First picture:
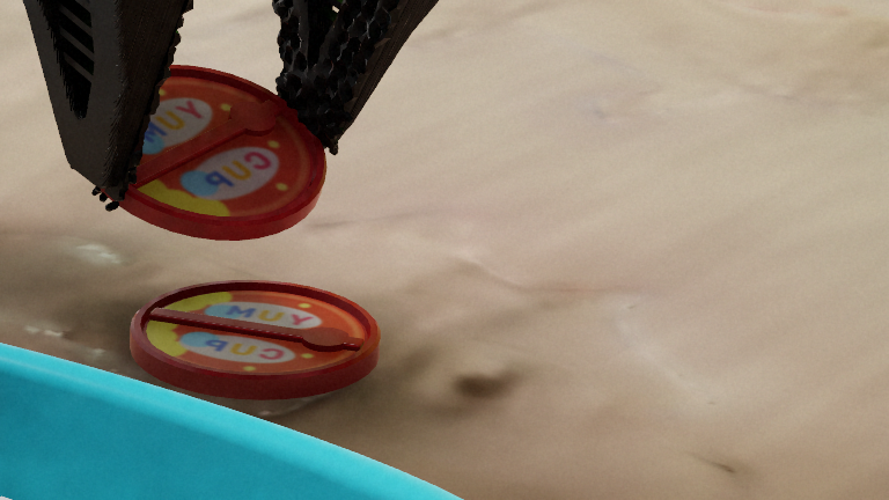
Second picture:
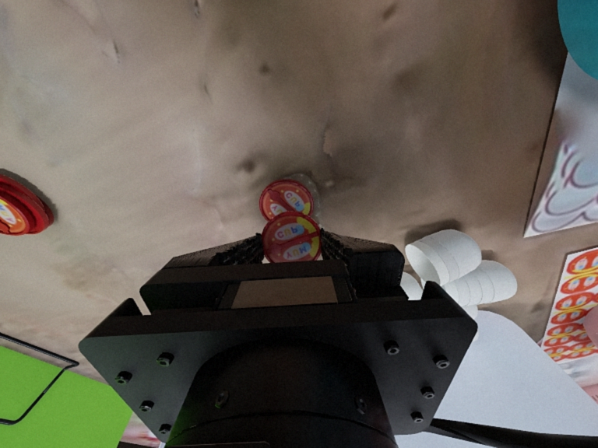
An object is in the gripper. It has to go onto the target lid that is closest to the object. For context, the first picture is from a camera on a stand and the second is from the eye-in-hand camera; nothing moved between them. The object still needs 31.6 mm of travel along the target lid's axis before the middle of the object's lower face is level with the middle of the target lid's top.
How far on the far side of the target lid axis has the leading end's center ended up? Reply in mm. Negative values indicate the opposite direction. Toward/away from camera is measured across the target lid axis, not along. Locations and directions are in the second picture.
+14.4

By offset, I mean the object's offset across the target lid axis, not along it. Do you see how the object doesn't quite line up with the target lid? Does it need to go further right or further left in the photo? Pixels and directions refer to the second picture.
It needs to go further left.

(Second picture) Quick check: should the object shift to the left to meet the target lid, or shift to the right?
It should shift to the left.

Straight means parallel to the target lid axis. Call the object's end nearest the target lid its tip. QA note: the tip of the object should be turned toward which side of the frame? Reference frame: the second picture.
Left

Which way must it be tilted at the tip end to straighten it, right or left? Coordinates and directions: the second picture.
left

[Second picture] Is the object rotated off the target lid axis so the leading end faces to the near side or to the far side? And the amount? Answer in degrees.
21 degrees to the far side

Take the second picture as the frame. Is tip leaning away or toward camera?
away

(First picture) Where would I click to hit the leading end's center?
(200, 157)

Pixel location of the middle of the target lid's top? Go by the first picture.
(256, 325)

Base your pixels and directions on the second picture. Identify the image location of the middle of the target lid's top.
(286, 206)

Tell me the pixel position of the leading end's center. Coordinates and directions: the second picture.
(292, 241)

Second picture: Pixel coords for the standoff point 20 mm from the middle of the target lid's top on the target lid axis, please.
(285, 218)

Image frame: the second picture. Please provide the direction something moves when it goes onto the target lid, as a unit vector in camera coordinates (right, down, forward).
[-0.01, -0.55, 0.83]

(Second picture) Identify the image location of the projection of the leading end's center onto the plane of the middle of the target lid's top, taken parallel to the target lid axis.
(292, 220)

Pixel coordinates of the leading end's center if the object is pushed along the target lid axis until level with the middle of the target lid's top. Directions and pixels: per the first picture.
(196, 304)

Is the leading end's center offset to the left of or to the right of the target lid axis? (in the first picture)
left
